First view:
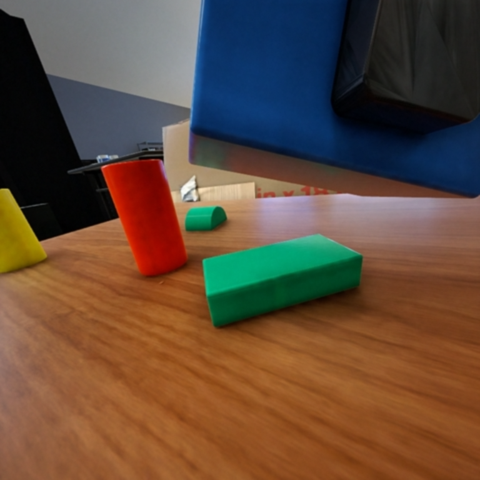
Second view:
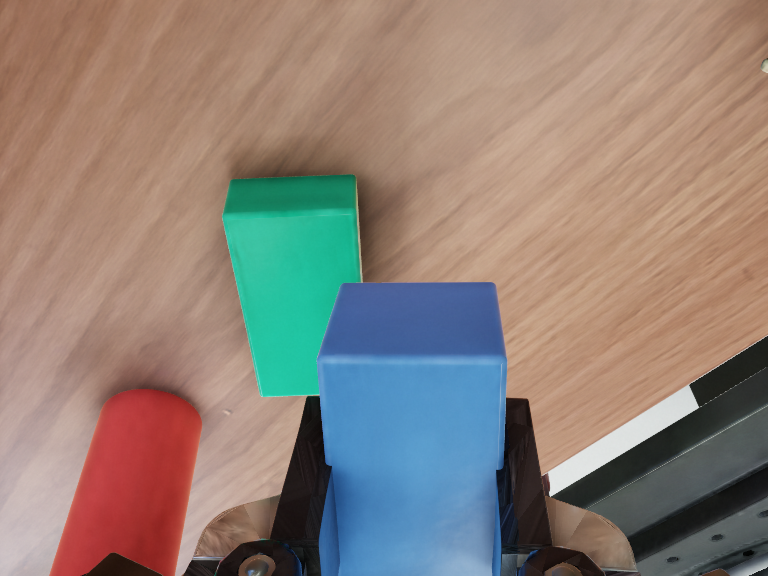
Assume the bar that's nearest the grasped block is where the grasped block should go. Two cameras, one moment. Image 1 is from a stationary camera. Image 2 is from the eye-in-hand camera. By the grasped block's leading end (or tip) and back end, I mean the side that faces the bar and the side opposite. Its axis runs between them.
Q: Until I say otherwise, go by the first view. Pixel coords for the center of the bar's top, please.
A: [275, 257]

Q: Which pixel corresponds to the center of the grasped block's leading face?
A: [316, 179]

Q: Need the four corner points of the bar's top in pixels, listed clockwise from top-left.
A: [201, 258], [318, 232], [365, 254], [205, 295]

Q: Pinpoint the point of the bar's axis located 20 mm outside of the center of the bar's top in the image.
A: [271, 210]

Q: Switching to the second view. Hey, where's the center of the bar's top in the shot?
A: [302, 315]

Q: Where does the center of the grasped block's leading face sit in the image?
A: [420, 414]

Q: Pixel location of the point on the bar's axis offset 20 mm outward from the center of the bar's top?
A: [297, 380]

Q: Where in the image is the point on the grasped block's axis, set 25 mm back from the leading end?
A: [415, 497]

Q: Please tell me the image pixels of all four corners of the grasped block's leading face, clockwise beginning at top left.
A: [339, 280], [496, 280], [489, 528], [356, 525]

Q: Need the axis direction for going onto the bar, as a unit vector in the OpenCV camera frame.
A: [-0.03, -0.68, 0.74]

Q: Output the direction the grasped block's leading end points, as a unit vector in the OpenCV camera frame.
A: [0.07, -0.42, 0.90]

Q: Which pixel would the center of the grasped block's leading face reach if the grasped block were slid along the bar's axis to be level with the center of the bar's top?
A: [411, 305]

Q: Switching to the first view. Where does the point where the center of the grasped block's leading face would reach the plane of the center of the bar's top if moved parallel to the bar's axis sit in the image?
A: [315, 290]

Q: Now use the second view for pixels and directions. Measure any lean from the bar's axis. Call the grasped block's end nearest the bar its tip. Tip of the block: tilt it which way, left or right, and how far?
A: 6° to the left

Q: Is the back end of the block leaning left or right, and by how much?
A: Left, 6°

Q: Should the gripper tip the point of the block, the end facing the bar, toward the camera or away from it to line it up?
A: Toward the camera

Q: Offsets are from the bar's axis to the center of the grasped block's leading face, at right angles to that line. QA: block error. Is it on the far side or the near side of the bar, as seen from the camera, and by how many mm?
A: Near side, 3.2 mm

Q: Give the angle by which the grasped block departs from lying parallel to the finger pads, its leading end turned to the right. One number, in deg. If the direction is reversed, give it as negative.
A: 1

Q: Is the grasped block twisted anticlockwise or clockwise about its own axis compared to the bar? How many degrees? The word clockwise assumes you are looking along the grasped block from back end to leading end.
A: anticlockwise, 1°
